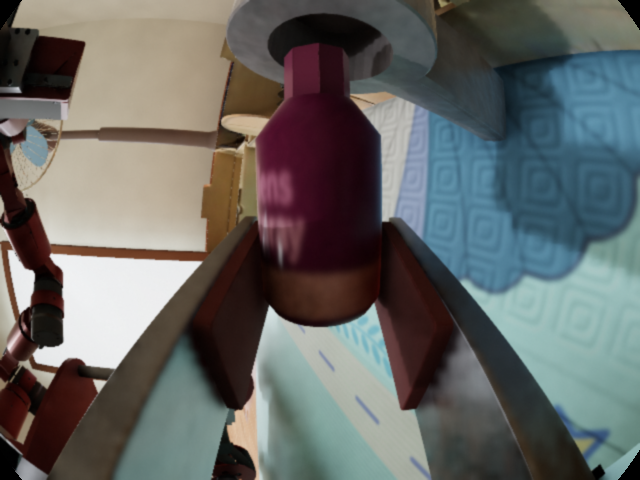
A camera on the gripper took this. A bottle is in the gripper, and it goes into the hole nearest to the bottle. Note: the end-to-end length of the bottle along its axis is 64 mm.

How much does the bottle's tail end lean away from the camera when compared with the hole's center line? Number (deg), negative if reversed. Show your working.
If it were straight, the bottle would be seen about 58° from end-on
It's seen about 65° from end-on
Its tail end leans 65 - 58 = 7° away from the camera, so its leading end points towards the camera
Answer: 7

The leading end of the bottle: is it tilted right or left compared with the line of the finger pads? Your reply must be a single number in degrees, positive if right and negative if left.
-2

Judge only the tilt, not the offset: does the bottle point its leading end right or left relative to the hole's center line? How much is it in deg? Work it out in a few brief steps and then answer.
Leading end at [316, 56]
50 mm back along its center line: [321, 251]
If it were straight, that would be at [292, 256]
The difference has a component of 28.6 px right
At about 4.09 px/mm, that's 28.6 / 4.09 = 7.0 mm
Its tail end leans asin(7.0 / 50) = 8° that way, so its leading end points left
Answer: Left, 8°

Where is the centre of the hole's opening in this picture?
[329, 53]

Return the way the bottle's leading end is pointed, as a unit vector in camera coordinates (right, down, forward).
[-0.02, -0.97, -0.25]

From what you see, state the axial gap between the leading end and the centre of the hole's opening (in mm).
2.4 mm

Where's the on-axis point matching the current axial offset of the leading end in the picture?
[328, 60]

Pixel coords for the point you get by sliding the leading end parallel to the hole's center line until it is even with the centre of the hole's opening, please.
[317, 49]
